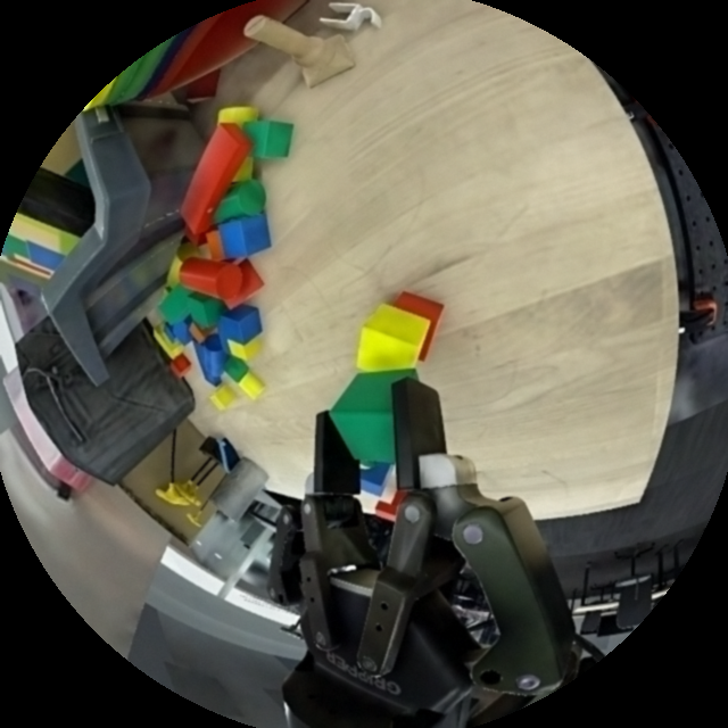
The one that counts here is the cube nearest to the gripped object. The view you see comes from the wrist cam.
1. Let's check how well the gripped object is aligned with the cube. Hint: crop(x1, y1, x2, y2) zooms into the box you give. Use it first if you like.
crop(320, 310, 500, 490)
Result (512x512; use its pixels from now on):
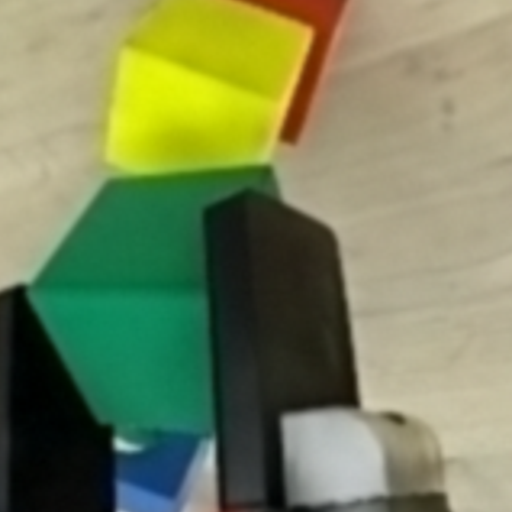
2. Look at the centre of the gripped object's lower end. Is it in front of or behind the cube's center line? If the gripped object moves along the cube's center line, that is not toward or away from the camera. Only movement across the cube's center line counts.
Behind
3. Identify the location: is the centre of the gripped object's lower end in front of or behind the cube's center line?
Behind
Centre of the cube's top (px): (183, 135)
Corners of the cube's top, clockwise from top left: (119, 43), (281, 104), (240, 220), (100, 162)
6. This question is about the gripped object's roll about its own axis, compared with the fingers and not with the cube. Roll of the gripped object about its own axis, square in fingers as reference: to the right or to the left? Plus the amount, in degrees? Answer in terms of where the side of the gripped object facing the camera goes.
19.1° right
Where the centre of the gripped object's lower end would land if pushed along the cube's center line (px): (242, 176)
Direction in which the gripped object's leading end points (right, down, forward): [0.39, -0.53, 0.75]
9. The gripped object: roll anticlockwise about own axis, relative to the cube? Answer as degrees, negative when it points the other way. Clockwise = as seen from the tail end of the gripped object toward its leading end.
31.8
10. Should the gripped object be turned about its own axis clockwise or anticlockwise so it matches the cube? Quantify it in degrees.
31.8° clockwise
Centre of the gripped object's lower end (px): (211, 241)
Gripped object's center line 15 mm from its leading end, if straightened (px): (179, 305)
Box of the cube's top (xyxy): [100, 43, 281, 220]
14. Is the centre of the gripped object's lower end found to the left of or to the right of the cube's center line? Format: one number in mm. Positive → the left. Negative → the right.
-13
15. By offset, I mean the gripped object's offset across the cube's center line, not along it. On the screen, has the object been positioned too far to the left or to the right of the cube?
It has been positioned too far to the right.
